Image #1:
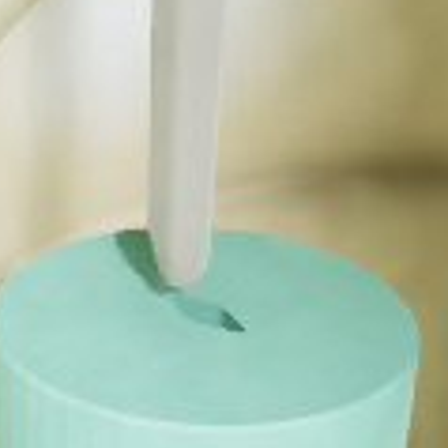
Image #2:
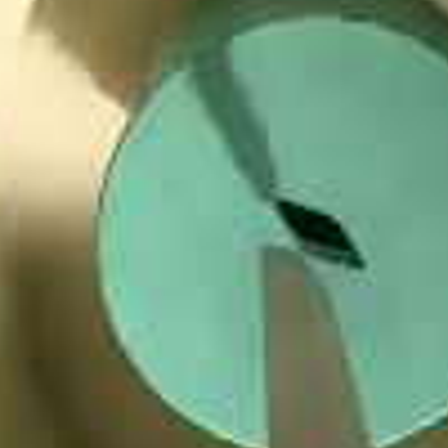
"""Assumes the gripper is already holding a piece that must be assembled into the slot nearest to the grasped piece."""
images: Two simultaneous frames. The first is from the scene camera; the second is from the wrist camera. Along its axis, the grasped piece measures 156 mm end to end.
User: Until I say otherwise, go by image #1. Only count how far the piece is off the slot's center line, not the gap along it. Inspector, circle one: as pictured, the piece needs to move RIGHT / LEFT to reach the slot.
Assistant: Right
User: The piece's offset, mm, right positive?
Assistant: -3.2 mm
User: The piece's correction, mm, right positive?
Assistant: 3.2 mm
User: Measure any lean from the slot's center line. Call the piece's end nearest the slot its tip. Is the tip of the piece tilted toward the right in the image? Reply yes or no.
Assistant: yes
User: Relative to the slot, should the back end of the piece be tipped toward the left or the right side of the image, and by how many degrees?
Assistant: Toward the right side, 1.5 degrees
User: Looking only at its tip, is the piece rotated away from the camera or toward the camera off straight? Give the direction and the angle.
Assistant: Away from the camera, 8.1°
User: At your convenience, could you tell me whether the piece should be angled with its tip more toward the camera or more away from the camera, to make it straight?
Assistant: Toward
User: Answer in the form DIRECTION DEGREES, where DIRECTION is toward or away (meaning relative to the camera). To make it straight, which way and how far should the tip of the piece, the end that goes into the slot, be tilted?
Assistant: toward 8.1
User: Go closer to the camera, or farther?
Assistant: Farther.
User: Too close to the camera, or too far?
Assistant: Too close.
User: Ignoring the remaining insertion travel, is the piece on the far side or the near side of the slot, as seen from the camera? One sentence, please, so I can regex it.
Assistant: It is on the near side.
